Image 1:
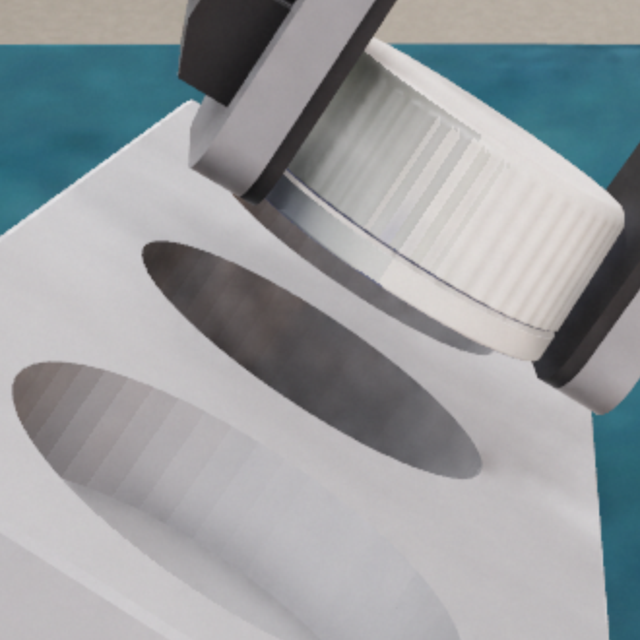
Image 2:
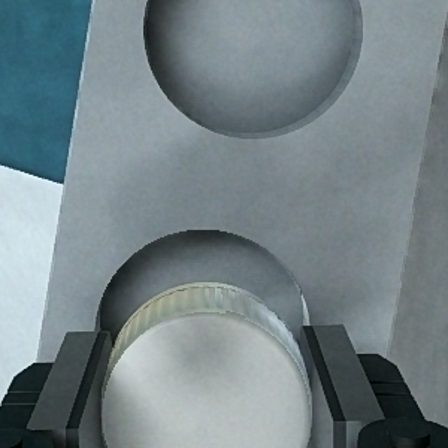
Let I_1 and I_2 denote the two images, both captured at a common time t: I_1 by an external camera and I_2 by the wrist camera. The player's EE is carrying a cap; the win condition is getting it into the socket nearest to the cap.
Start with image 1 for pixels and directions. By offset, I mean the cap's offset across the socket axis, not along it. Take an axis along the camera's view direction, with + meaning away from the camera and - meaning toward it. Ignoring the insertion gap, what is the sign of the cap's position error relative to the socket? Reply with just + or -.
-
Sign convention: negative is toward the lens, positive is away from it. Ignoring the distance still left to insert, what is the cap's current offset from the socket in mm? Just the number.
-3
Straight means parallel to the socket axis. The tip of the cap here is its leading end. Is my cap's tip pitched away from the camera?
No.
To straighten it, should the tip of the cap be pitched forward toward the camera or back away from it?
The tip should be pitched back away from the camera.
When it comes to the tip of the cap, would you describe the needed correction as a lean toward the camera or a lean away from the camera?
Away
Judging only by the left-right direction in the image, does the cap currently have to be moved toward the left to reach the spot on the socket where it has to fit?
Yes
